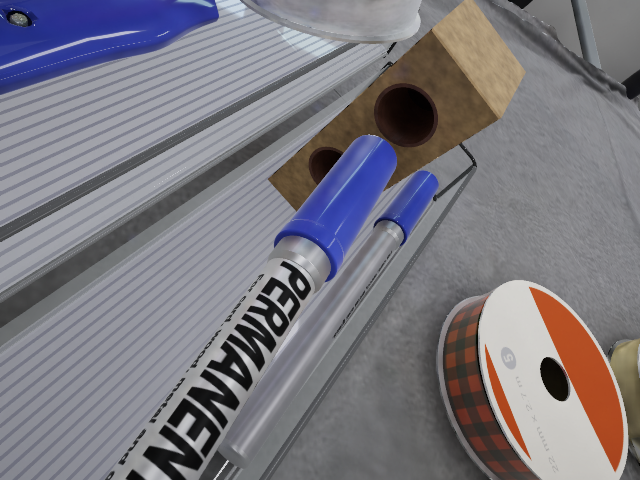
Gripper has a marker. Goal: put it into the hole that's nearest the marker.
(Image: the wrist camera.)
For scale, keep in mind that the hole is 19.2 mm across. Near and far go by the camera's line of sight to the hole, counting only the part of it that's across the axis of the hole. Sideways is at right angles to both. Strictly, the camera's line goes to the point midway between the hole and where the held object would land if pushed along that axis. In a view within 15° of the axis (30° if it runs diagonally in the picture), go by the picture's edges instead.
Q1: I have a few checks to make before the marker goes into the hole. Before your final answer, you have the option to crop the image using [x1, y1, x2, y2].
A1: [180, 70, 490, 380]
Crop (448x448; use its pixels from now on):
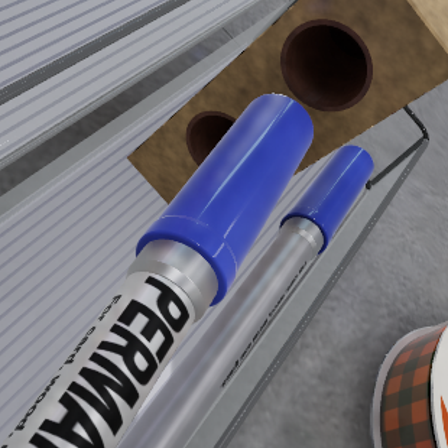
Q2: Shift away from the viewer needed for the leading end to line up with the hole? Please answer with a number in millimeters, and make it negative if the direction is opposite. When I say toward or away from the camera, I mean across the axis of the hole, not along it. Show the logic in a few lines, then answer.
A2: Leading end at [279, 125], hole at [325, 67]
Gap along the axis ≈ 17.9 mm
Pushed straight in, it lands at [310, 89]
Its miss has a component of 25.6 px away from the viewer
Scale that way ≈ 3.9 px/mm
Offset = 25.6 / 3.9 = 6.6 mm
Final answer: -6.6
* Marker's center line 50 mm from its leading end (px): [171, 283]
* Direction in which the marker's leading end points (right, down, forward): [0.43, -0.64, 0.64]
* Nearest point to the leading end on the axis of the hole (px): [293, 103]
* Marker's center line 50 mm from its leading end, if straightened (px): [154, 268]
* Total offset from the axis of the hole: 6.6 mm
